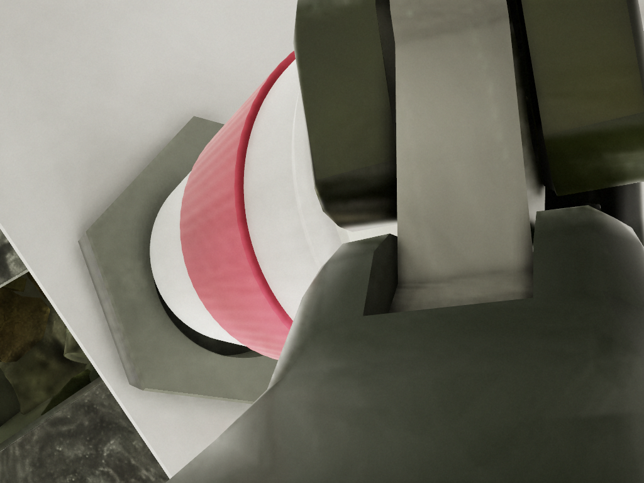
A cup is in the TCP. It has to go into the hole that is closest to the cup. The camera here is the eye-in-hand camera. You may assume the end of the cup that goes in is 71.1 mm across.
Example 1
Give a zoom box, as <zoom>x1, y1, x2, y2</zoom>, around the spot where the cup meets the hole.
<zoom>20, 60, 420, 460</zoom>
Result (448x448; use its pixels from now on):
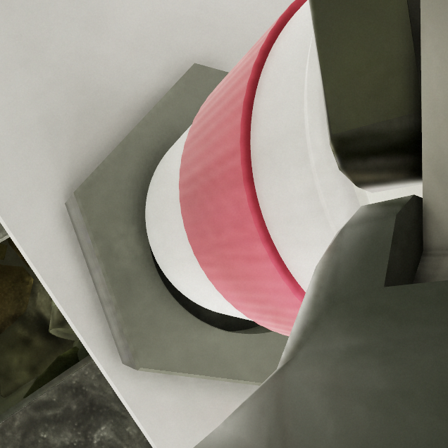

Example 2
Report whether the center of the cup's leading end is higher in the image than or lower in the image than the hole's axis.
higher

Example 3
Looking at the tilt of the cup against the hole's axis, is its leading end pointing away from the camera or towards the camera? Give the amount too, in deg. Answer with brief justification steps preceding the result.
Leading end at x=243, y=216
50 mm back along its center line: x=302, y=198
If it were straight, that would be at x=294, y=199
The difference has a component of 7.6 px away from the camera
At about 3.24 px/mm, that's 7.6 / 3.24 = 2.3 mm
Its tail end leans asin(2.3 / 50) = 3° that way, so its leading end points towards the camera
Answer: 3 degrees towards

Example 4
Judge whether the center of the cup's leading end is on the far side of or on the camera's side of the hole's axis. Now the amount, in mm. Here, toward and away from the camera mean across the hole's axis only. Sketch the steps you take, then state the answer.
Leading end at x=243, y=216, hole at x=253, y=228
Gap along the axis ≈ 2.9 mm
Pushed straight in, it lands at x=241, y=217
Its miss has a component of 8.8 px towards the camera
Scale that way ≈ 2.76 px/mm
Offset = 8.8 / 2.76 = 3.2 mm
Answer: 3.2 mm to the camera's side
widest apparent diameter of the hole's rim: 208 px
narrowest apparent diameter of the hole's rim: 198 px
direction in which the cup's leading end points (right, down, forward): [-0.44, 0.12, 0.89]
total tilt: 3 degrees
